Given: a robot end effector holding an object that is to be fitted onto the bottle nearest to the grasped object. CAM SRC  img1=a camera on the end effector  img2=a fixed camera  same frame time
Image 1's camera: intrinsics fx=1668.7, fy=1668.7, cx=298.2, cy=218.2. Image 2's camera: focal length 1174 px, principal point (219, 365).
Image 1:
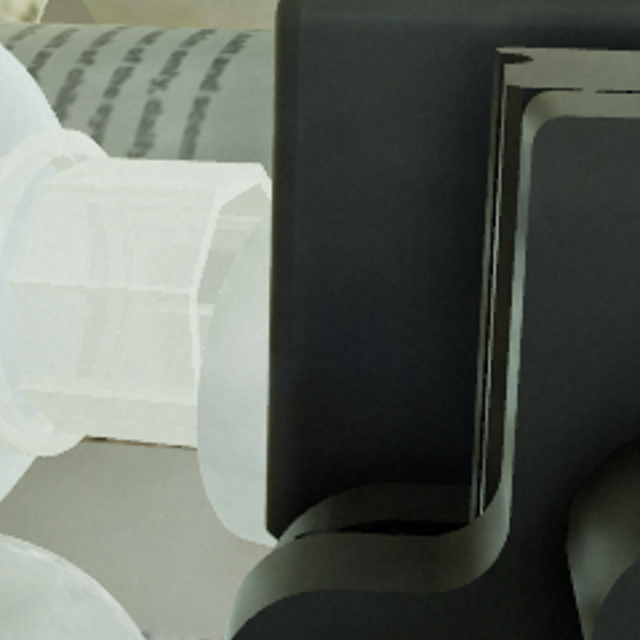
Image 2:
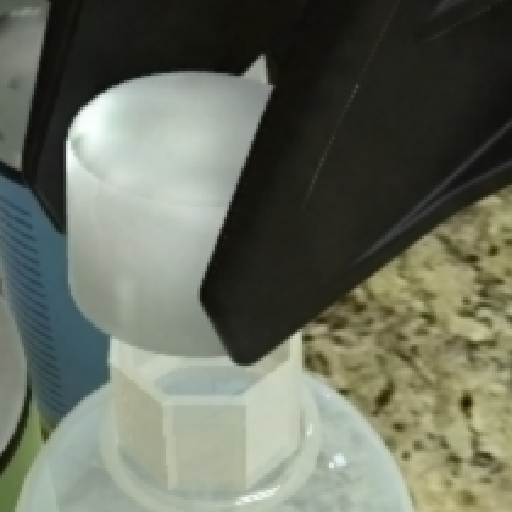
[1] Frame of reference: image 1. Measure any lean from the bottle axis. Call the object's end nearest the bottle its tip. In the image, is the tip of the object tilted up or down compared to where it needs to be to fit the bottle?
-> up
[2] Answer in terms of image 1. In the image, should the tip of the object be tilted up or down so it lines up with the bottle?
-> down
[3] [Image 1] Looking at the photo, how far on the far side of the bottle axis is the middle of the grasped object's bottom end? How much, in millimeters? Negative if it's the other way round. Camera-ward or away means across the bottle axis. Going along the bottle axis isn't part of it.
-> -0.6
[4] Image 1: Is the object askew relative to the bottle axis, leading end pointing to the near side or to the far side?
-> Far side
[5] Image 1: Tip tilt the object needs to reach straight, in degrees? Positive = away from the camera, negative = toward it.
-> -7°
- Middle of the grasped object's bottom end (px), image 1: (291, 363)
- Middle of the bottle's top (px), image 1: (247, 305)
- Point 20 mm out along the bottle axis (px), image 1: (484, 322)
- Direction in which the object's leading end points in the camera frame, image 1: [-0.87, -0.14, 0.47]
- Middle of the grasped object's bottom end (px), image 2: (195, 278)
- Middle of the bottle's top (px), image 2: (206, 332)
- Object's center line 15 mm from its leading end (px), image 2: (200, 164)
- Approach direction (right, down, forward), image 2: [0.02, 0.66, 0.75]
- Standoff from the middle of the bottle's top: 4.4 mm
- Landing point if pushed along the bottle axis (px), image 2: (197, 306)
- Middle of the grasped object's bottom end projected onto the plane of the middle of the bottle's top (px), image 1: (240, 358)
